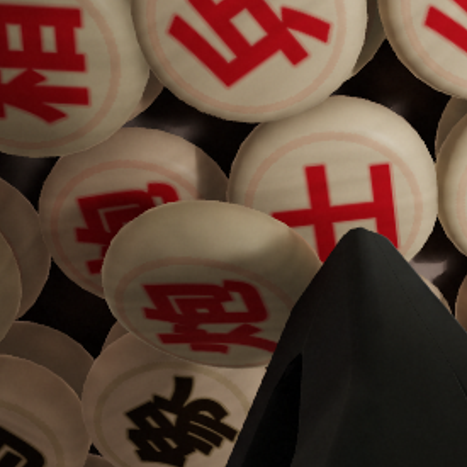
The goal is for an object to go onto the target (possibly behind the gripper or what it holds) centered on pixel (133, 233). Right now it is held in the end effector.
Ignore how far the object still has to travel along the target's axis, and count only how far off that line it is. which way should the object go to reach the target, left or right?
left
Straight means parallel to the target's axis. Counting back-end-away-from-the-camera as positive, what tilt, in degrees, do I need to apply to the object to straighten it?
-20 degrees
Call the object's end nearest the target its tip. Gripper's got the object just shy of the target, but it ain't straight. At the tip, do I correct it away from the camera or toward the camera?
Away
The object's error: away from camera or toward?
Toward the camera.
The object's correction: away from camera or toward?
Away from the camera.
